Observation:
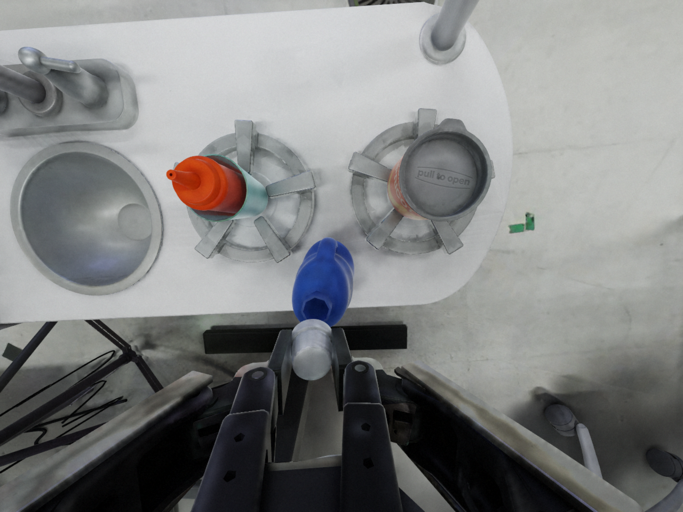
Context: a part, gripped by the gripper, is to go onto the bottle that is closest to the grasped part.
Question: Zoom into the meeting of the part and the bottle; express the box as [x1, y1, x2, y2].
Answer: [270, 300, 380, 410]
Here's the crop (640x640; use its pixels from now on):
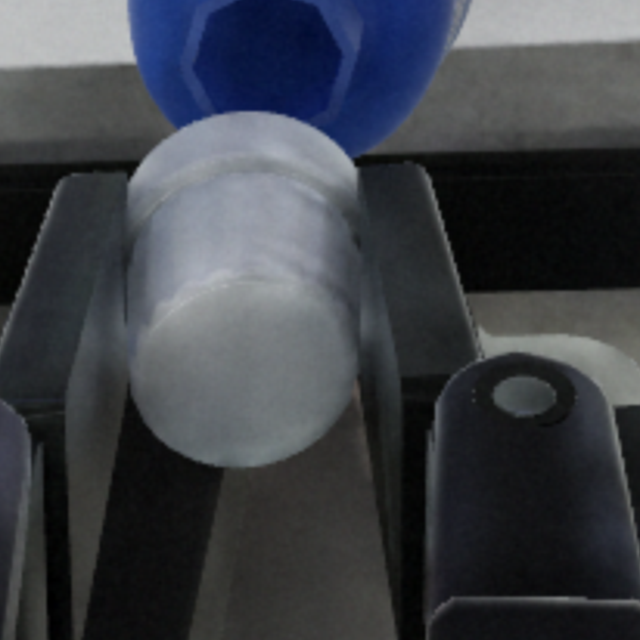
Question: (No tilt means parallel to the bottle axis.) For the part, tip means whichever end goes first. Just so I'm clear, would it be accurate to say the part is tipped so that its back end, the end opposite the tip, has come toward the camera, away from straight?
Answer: No
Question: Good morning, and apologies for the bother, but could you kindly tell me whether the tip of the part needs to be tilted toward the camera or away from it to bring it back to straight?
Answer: Away
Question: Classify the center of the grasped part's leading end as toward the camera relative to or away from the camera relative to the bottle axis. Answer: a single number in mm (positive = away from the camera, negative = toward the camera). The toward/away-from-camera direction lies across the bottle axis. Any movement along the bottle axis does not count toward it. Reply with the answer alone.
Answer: 10.4
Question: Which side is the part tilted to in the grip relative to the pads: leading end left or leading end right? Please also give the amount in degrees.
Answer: left, 1 degree
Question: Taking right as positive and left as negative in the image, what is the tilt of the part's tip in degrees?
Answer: -8°
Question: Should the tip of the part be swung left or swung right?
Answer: It should be swung right.
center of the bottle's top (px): (268, 62)
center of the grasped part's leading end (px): (245, 222)
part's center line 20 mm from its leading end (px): (244, 347)
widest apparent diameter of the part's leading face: 252 px
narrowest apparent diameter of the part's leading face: 222 px
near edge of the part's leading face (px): (280, 111)
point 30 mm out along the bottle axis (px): (228, 183)
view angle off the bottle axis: 21 degrees
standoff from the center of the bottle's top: 15.8 mm
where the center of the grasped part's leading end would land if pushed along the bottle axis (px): (264, 156)
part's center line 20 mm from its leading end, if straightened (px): (214, 332)
